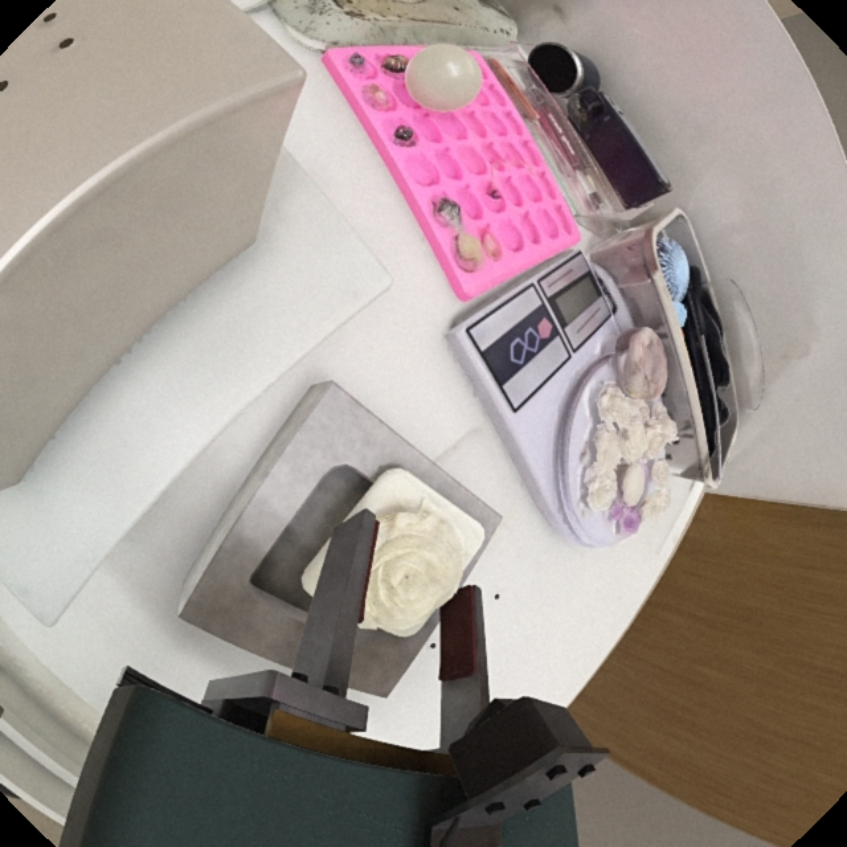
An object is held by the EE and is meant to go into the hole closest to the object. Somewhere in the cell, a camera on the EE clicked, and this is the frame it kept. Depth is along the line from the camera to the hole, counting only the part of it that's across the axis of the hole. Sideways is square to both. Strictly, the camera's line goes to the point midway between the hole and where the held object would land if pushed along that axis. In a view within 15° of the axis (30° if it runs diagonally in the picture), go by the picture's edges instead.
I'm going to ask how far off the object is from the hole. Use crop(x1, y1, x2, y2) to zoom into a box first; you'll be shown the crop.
crop(150, 210, 650, 710)
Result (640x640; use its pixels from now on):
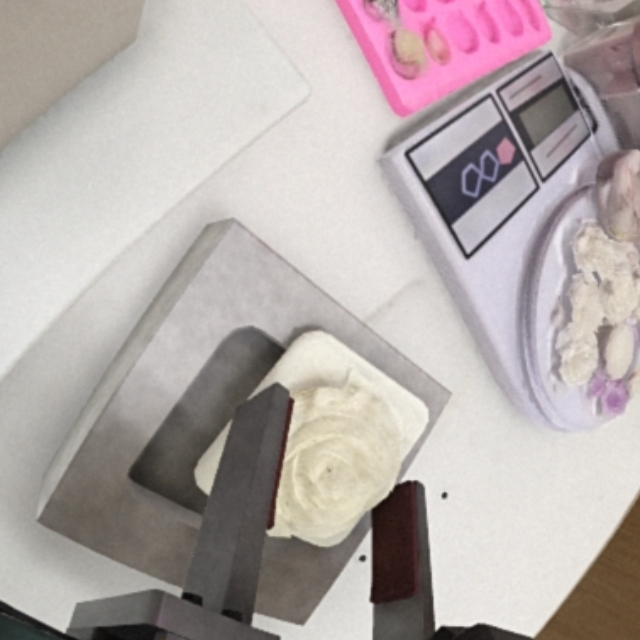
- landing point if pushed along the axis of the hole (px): (313,441)
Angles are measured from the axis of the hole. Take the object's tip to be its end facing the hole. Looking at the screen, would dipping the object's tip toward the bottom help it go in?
Yes
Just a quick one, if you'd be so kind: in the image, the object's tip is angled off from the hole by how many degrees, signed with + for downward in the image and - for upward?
-5°
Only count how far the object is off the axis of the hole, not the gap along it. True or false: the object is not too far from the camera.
False
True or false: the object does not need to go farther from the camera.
True
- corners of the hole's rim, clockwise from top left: (235,307), (381,410), (282,564), (116,489)
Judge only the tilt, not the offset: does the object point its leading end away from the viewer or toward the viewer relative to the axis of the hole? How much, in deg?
1° away
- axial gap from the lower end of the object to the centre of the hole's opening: 0.37 cm
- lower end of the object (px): (318,444)
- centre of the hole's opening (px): (258,450)
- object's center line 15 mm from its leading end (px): (336,463)
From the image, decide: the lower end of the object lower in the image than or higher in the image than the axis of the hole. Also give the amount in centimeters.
1.44 cm higher
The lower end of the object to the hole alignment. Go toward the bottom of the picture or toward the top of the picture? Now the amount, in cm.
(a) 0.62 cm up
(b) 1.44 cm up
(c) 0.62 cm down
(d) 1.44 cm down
d
